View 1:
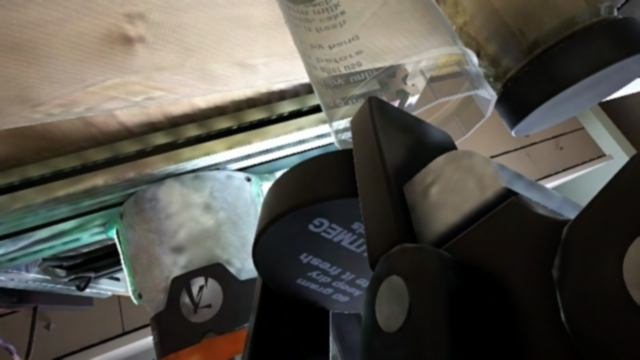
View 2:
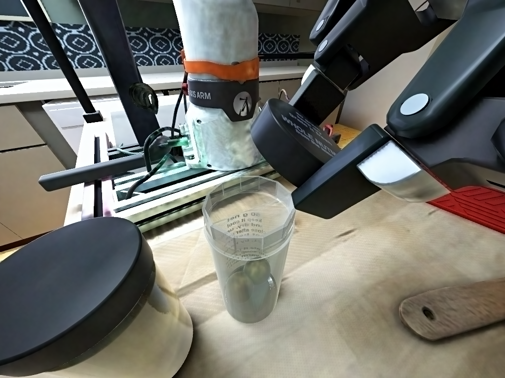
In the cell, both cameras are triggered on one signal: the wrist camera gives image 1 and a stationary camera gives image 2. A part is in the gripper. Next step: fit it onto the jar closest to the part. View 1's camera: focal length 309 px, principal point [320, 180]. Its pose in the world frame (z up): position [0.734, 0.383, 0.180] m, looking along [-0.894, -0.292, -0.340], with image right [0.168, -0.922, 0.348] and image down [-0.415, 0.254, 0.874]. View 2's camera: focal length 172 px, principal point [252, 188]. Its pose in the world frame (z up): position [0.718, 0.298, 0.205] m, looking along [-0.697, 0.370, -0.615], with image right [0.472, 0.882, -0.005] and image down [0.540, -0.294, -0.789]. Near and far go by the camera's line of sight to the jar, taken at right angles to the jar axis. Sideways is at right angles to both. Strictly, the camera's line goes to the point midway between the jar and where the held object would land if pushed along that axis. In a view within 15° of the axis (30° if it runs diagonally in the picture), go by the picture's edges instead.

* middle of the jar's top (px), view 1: [420, 141]
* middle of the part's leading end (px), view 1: [358, 222]
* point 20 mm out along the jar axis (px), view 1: [454, 202]
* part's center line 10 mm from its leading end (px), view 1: [360, 255]
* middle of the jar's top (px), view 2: [249, 200]
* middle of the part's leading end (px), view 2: [293, 155]
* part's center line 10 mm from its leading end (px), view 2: [307, 139]
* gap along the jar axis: 16 mm
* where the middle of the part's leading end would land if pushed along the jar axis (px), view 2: [289, 181]
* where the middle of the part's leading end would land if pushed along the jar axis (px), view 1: [335, 169]
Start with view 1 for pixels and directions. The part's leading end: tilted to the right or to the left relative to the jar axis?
right
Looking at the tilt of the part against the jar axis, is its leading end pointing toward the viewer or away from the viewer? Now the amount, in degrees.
32° away
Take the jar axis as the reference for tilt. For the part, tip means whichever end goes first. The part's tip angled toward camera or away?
away
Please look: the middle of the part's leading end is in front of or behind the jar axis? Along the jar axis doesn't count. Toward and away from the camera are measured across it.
in front
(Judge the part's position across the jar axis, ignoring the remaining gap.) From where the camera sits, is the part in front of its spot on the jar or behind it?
in front
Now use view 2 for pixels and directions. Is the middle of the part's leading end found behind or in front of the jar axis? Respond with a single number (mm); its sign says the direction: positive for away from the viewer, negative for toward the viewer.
19
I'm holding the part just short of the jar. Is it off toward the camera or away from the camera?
It's off away from the camera.
